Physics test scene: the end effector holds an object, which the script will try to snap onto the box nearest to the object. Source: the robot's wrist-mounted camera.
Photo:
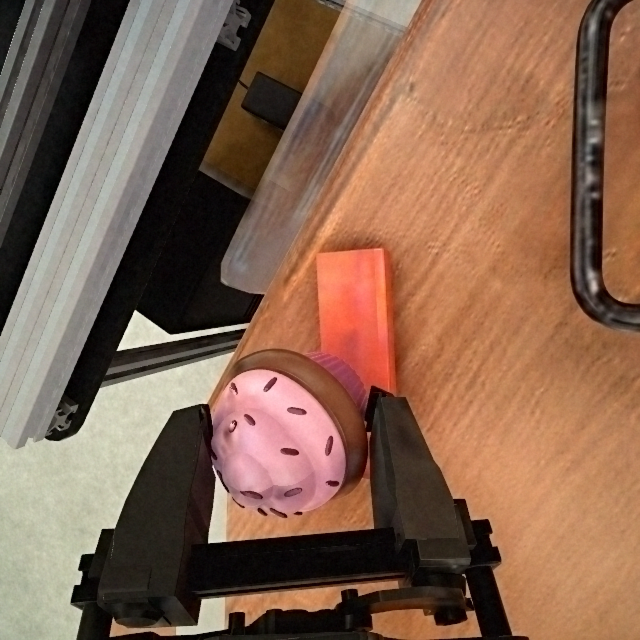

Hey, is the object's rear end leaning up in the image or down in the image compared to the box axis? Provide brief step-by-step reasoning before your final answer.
Leading end at (329, 390)
50 mm back along its center line: (238, 476)
If it were straight, that would be at (272, 434)
The difference has a component of 51.2 px down in the image
At about 3.84 px/mm, that's 51.2 / 3.84 = 13.3 mm
Its rear end leans asin(13.3 / 50) = 15° that way, so its leading end points up in the image
Answer: down
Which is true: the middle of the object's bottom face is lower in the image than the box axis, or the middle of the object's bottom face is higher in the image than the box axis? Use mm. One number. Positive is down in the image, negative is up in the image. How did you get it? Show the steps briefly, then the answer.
Leading end at (329, 390), box at (354, 366)
Gap along the axis ≈ 22.8 mm
Pushed straight on, it lands at (345, 378)
Its miss has a component of 13.0 px down in the image
Scale that way ≈ 2.48 px/mm
Offset = 13.0 / 2.48 = 5.2 mm
Answer: 5.2
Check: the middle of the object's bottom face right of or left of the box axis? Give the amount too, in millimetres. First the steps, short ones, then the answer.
Leading end at (329, 390), box at (354, 366)
Gap along the axis ≈ 22.8 mm
Pushed straight on, it lands at (345, 378)
Its miss has a component of 9.4 px left
Scale that way ≈ 2.45 px/mm
Offset = 9.4 / 2.45 = 3.8 mm
Answer: 3.8 mm left
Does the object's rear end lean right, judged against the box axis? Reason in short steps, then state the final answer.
Leading end at (329, 390)
50 mm back along its center line: (238, 476)
If it were straight, that would be at (272, 434)
The difference has a component of 39.9 px left
At about 3.6 px/mm, that's 39.9 / 3.6 = 11.1 mm
Its rear end leans asin(11.1 / 50) = 13° that way, so its leading end points right
Answer: no
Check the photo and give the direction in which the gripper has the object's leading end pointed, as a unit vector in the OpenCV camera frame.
[0.49, -0.32, 0.81]
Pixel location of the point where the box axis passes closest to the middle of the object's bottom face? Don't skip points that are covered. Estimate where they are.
(339, 376)
